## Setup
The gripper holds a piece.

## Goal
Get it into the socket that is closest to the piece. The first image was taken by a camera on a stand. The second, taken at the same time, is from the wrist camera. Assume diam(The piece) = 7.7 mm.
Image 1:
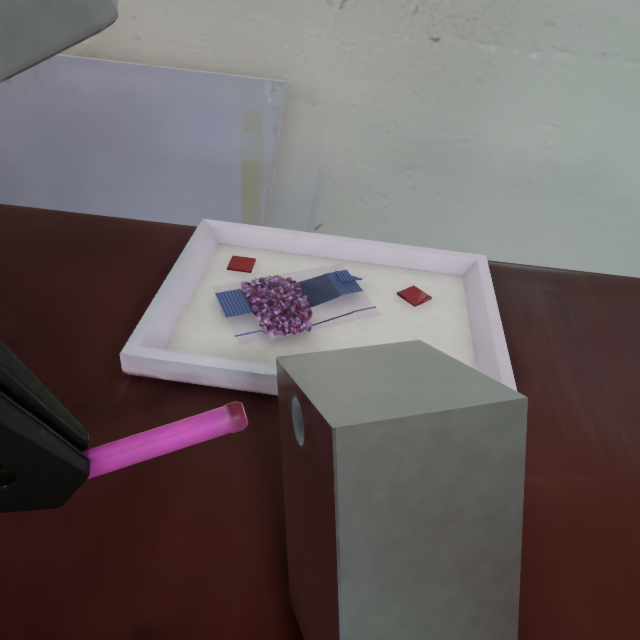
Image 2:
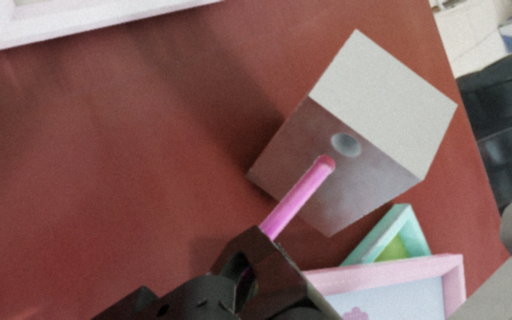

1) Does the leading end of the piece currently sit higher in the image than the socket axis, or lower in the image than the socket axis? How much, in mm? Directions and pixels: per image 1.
3.9 mm higher
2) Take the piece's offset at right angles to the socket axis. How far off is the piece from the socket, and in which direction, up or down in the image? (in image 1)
3.9 mm up
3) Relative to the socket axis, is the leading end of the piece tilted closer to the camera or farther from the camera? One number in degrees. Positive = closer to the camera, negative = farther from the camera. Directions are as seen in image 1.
10.8
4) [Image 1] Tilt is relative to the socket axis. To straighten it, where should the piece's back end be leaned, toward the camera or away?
It should be leaned toward the camera.
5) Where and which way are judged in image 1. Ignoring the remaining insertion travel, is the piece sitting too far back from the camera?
Yes.
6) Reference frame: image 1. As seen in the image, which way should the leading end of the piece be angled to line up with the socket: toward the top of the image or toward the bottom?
bottom
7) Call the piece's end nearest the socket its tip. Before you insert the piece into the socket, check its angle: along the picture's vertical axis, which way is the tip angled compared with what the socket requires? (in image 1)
Up
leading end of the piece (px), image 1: (245, 413)
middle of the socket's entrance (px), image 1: (297, 420)
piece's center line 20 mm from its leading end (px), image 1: (171, 437)
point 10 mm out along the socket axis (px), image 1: (260, 426)
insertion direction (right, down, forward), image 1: [0.96, -0.10, 0.27]
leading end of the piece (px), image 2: (328, 159)
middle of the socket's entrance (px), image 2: (345, 145)
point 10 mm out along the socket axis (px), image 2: (335, 161)
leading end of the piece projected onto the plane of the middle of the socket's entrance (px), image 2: (342, 137)
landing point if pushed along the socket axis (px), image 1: (294, 406)
